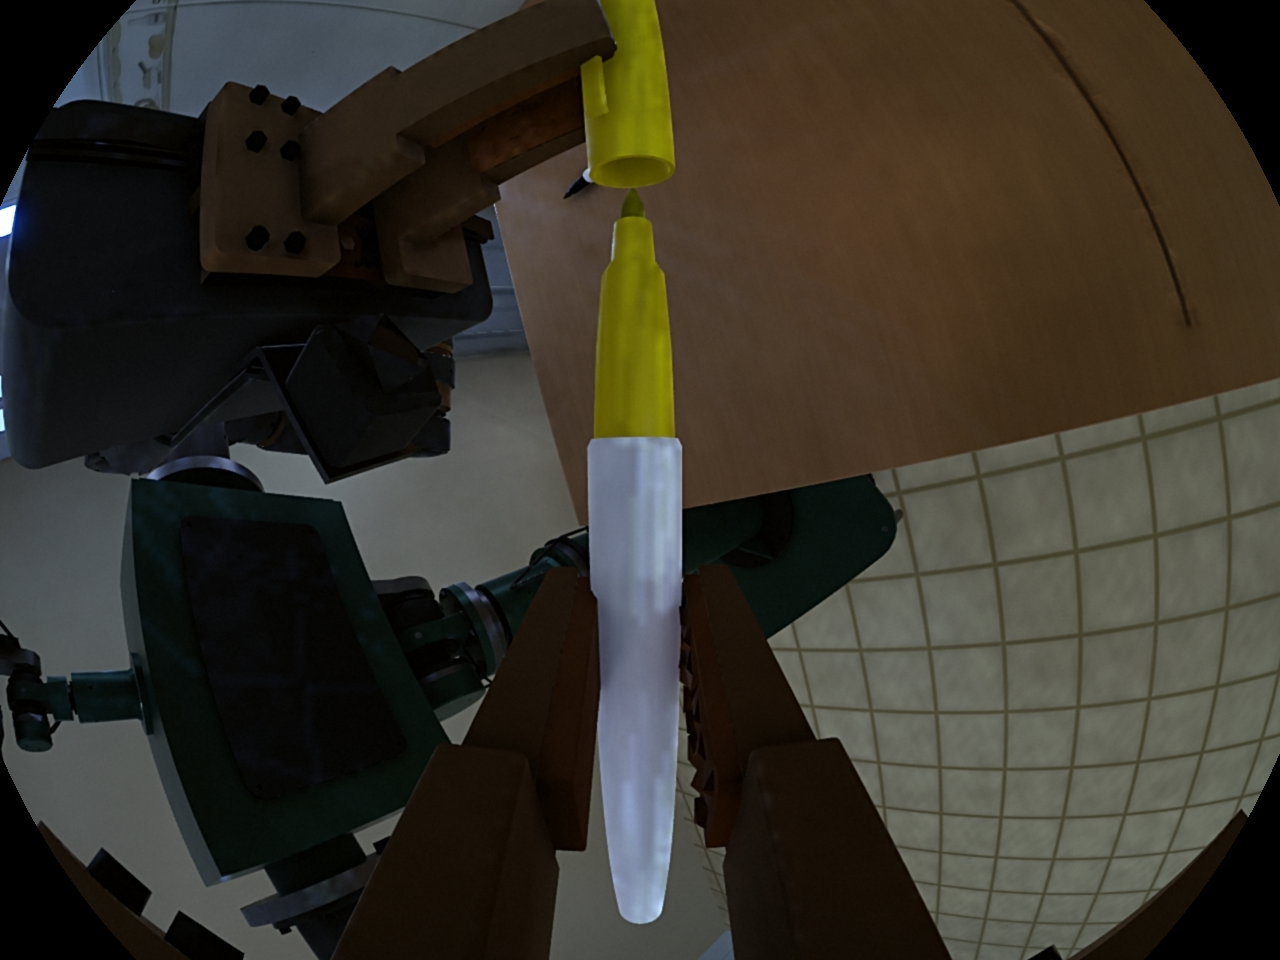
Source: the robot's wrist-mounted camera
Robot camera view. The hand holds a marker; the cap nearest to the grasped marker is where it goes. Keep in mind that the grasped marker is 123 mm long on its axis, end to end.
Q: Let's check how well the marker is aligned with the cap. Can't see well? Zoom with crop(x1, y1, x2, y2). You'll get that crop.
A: crop(470, 30, 770, 330)
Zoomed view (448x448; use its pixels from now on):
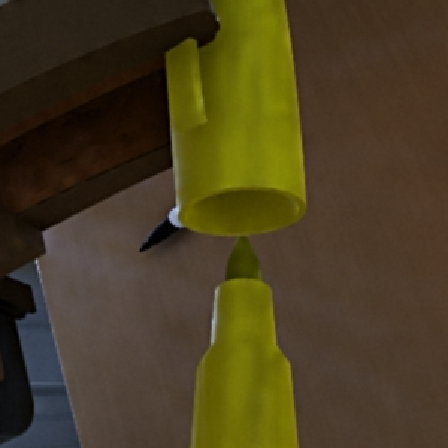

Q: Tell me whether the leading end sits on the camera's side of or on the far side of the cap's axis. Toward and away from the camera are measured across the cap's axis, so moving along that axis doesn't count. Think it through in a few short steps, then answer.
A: Leading end at (243, 238), cap at (241, 213)
Gap along the axis ≈ 4.8 mm
Pushed straight in, it lands at (239, 196)
Its miss has a component of 16.7 px towards the camera
Scale that way ≈ 3.91 px/mm
Offset = 16.7 / 3.91 = 4.3 mm
So: Camera's side

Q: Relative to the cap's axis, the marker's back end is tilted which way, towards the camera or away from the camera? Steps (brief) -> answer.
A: If it were straight, the marker would be seen about 68° from end-on
It's seen about 58° from end-on
Its back end leans 68 - 58 = 10° towards the camera, so its leading end points away from the camera
So: Towards

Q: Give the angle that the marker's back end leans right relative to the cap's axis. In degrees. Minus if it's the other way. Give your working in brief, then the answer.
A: Leading end at (243, 238)
20 mm back along its center line: (244, 430)
If it were straight, that would be at (257, 437)
The difference has a component of 12.7 px left
At about 11.08 px/mm, that's 12.7 / 11.08 = 1.1 mm
Its back end leans asin(1.1 / 20) = 3° that way, so its leading end points right
So: -3
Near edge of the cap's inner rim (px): (240, 190)
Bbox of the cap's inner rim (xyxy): [185, 189, 298, 233]
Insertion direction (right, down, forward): [-0.07, -0.97, -0.22]
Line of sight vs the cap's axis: 66 deg
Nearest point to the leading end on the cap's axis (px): (245, 253)
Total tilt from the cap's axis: 11 deg
